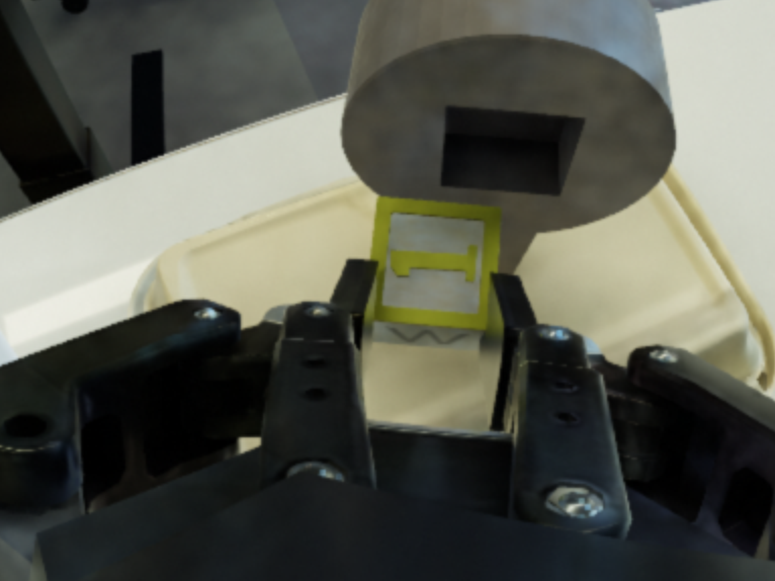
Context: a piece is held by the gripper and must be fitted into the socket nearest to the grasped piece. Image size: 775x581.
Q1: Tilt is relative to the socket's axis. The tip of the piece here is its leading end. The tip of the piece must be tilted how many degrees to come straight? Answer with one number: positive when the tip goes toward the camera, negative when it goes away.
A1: -11°
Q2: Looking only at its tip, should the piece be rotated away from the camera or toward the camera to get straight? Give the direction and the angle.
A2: Away from the camera, 11°
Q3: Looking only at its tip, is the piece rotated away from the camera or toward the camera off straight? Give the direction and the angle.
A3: Toward the camera, 11°
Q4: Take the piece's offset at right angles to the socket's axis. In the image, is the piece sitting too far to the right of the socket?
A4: No
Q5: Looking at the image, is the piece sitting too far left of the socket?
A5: Yes
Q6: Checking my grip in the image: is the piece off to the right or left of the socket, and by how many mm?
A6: Left, 16.6 mm
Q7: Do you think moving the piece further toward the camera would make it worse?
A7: No
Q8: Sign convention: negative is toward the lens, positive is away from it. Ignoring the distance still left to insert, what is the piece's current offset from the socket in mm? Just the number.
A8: 14.6
